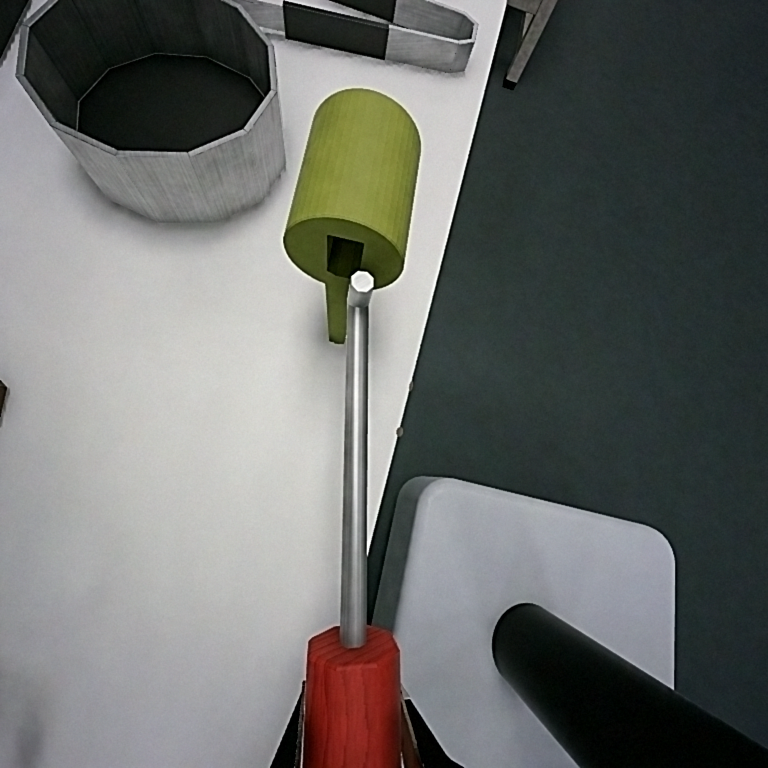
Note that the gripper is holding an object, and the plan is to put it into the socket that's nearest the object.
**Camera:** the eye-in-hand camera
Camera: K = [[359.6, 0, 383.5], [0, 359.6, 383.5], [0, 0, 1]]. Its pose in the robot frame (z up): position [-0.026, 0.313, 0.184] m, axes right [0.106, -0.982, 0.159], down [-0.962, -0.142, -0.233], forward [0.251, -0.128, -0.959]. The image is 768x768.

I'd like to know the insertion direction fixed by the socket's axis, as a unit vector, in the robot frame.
[1.00, -0.04, 0.00]
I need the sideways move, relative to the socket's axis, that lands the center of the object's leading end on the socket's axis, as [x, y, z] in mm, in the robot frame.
[0.2, 6.3, 3.4]
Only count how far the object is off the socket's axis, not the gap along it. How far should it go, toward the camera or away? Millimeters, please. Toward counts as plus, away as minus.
+3.3 mm
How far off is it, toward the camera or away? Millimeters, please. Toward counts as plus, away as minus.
-3.3 mm
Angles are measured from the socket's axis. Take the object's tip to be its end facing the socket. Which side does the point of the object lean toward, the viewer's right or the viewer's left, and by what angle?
The viewer's left, 9°
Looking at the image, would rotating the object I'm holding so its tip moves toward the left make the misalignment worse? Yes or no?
Yes
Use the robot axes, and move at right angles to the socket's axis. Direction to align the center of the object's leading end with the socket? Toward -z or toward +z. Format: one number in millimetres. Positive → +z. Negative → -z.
3.4
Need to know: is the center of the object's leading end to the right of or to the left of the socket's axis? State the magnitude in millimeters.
right, 6.4 mm
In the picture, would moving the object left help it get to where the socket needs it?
Yes
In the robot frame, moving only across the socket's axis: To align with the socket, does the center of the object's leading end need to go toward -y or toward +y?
+y
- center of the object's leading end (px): [359, 285]
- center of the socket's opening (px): [344, 259]
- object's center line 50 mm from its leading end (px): [357, 440]
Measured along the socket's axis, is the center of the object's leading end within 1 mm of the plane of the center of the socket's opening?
no
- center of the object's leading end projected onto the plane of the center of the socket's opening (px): [362, 269]
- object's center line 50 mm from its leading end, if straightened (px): [331, 438]
